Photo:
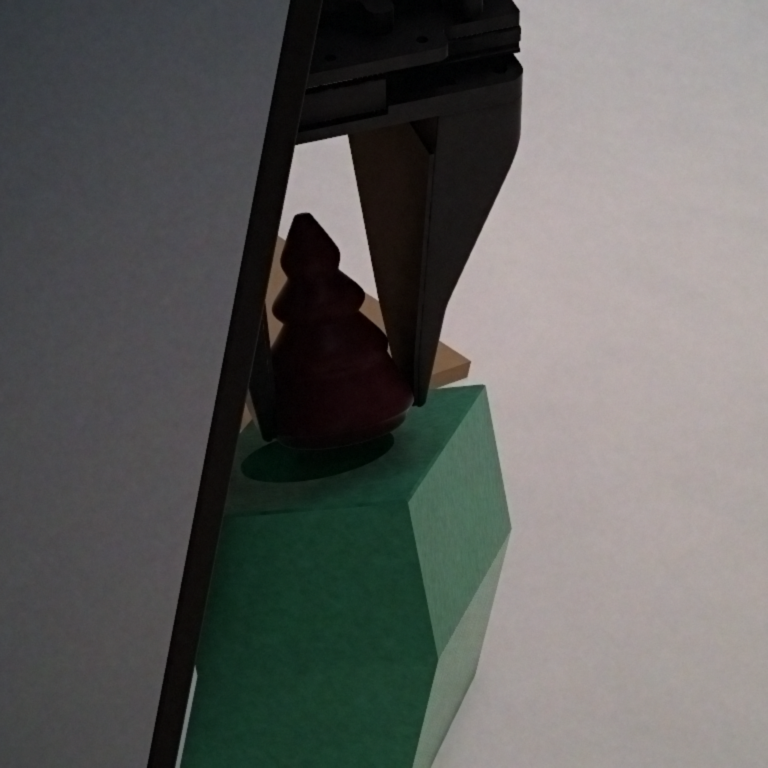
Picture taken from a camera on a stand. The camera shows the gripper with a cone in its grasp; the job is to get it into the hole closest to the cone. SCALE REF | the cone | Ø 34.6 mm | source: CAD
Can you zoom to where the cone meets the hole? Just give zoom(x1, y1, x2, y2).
zoom(60, 140, 470, 550)
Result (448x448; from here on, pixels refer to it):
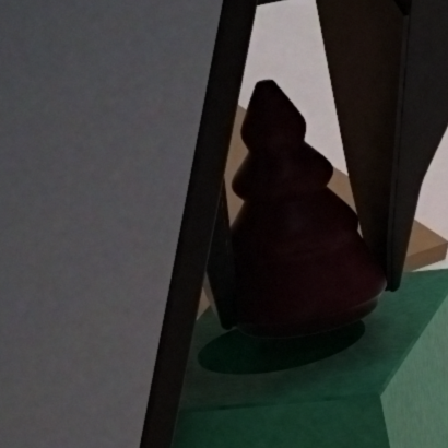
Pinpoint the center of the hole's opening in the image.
[281, 342]
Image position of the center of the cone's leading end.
[309, 322]
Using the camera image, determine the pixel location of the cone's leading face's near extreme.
[312, 338]
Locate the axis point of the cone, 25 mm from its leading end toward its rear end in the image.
[287, 205]
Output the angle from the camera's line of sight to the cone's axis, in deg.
76
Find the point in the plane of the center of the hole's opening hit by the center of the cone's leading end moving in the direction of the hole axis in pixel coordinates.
[312, 340]
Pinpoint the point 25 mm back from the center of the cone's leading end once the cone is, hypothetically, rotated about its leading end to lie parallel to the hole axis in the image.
[286, 208]
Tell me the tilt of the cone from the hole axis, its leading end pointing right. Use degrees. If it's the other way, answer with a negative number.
-1
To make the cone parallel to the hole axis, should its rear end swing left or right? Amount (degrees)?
1° left
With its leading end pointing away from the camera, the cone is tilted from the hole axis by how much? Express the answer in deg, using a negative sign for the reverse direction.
-4
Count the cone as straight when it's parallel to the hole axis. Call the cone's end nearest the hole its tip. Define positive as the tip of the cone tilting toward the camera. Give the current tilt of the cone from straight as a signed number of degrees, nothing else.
4
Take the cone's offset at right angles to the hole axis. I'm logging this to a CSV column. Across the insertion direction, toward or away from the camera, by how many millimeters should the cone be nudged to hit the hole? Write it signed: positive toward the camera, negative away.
-2.5
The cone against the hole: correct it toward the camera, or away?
away
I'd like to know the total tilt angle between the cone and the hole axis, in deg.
4
